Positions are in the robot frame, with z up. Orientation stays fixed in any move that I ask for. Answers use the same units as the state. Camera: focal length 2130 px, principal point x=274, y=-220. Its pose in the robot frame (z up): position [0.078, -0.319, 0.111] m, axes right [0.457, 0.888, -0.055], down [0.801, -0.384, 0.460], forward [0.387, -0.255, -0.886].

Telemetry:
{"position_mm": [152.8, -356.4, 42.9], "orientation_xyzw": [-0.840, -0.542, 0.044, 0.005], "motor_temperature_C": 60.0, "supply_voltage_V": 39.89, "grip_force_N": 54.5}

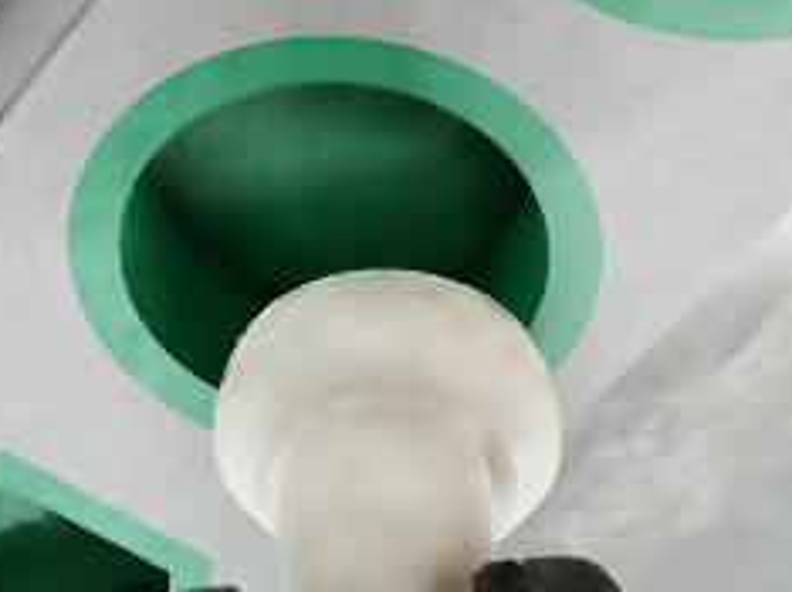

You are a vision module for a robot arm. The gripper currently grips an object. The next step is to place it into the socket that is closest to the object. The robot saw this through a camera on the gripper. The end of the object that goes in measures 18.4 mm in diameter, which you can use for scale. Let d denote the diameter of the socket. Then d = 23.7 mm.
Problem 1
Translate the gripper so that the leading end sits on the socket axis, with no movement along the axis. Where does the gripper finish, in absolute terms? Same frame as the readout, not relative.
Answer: [146.4, -356.6, 42.9]

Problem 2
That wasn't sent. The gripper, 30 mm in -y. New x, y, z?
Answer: [152.8, -386.4, 42.9]
